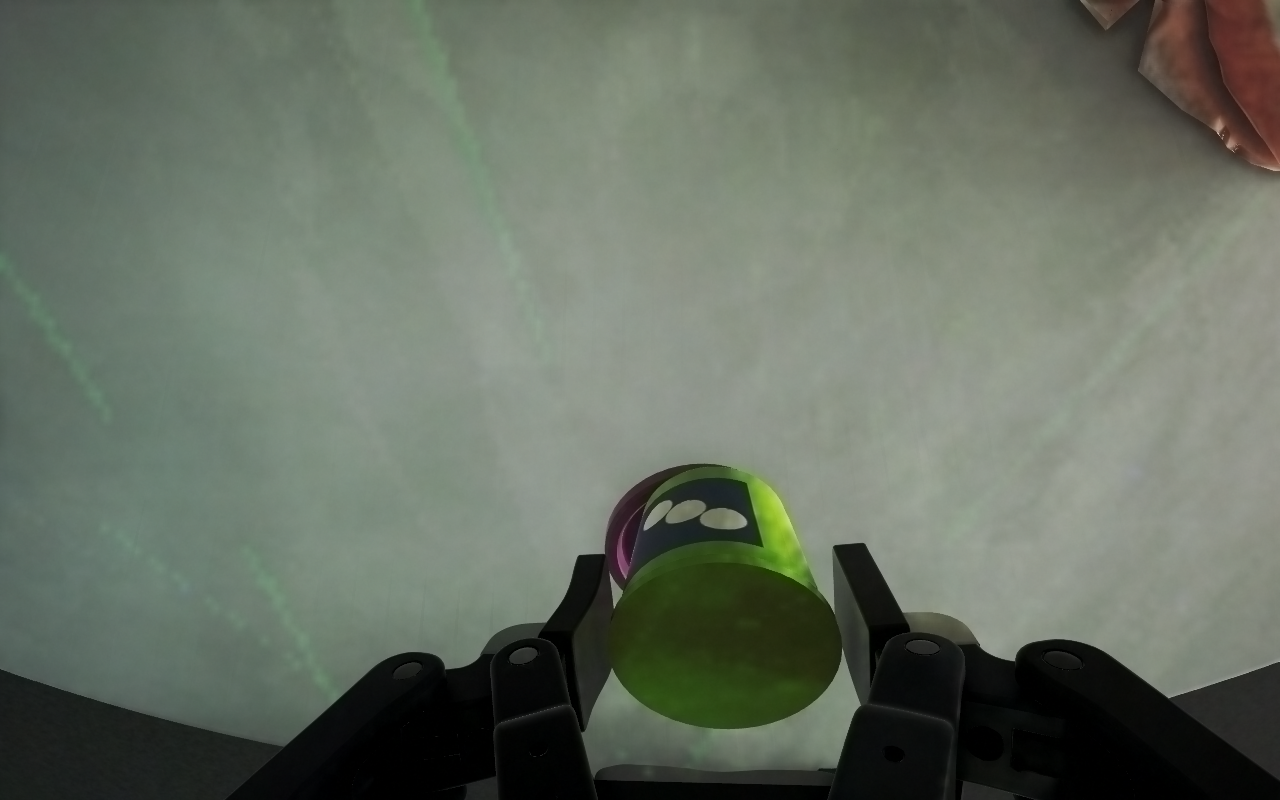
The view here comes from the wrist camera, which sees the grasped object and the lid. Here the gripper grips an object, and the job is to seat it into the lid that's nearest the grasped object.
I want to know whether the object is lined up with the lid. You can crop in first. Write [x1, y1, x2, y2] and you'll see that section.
[480, 290, 890, 700]
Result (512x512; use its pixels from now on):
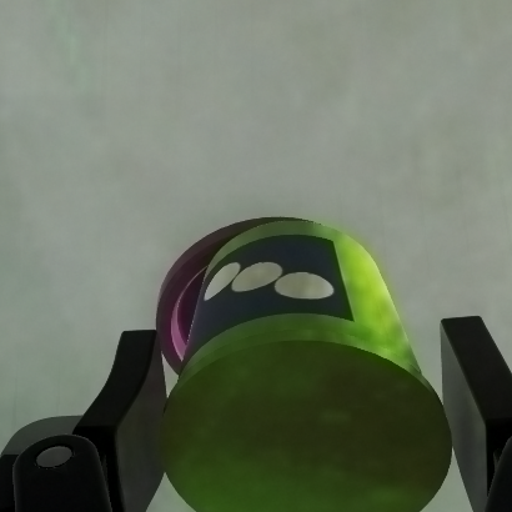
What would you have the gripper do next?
Tilt the object's rear end 4.9° to the right and 2.2° away from the viewer, pivoting on its leading end. Shift the object 0.55 cm to the left and 1.05 cm away from the viewer. Then guide it straight in.
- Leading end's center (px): [291, 290]
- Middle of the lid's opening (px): [270, 325]
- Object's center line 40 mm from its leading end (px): [292, 425]
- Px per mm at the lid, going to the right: 4.5
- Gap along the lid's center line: 0.23 cm
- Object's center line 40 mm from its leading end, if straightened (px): [313, 431]
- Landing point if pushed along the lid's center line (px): [290, 283]
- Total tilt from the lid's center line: 5.4°
